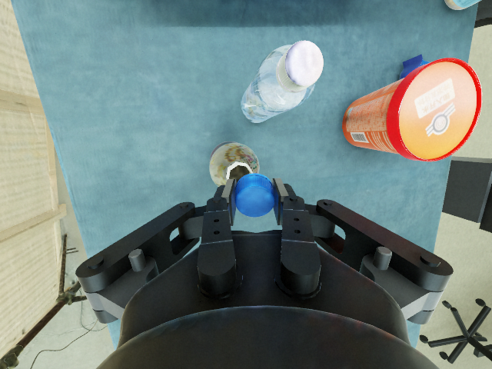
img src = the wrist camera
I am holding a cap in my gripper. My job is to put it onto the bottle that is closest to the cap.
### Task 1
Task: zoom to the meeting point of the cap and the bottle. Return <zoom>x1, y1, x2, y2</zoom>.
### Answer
<zoom>200, 150, 300, 250</zoom>
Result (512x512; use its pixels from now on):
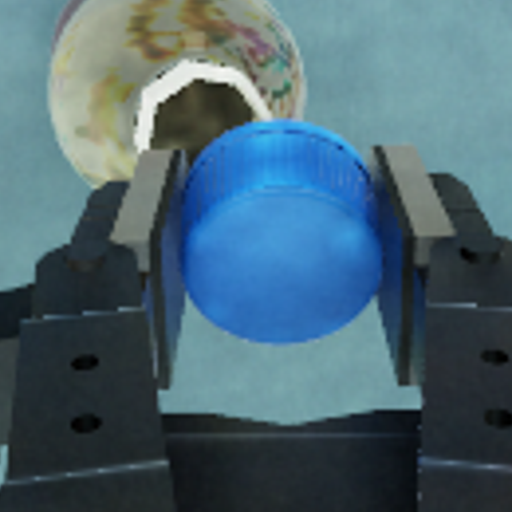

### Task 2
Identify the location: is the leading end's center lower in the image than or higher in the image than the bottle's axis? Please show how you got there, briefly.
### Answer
Leading end at [278, 203], bottle at [208, 138]
Gap along the axis ≈ 23.2 mm
Pushed straight on, it lands at [253, 172]
Its miss has a component of 35.4 px toward the bottom of the picture
Scale that way ≈ 5.43 px/mm
Offset = 35.4 / 5.43 = 6.5 mm
Final answer: lower

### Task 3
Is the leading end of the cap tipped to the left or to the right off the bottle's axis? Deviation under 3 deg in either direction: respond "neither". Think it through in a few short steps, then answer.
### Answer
Leading end at [278, 203]
10 mm back along its center line: [280, 239]
If it were straight, that would be at [291, 219]
The difference has a component of 9.7 px to the left
At about 6.56 px/mm, that's 9.7 / 6.56 = 1.5 mm
Its back end leans asin(1.5 / 10) = 9° that way, so its leading end points to the right
Final answer: right

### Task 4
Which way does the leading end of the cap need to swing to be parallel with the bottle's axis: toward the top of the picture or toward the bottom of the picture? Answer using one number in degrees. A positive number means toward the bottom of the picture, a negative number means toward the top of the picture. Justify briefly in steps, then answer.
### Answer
Leading end at [278, 203]
10 mm back along its center line: [280, 239]
If it were straight, that would be at [291, 219]
The difference has a component of 21.1 px toward the bottom of the picture
At about 6.44 px/mm, that's 21.1 / 6.44 = 3.3 mm
Its back end leans asin(3.3 / 10) = 19° that way, so its leading end points toward the top of the picture
Final answer: 19

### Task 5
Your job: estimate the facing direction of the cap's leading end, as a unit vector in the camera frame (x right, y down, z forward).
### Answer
[0.01, -0.53, 0.85]

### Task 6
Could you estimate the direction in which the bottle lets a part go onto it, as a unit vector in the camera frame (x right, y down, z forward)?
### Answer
[-0.15, -0.22, 0.96]

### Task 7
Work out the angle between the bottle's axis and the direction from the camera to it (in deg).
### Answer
13
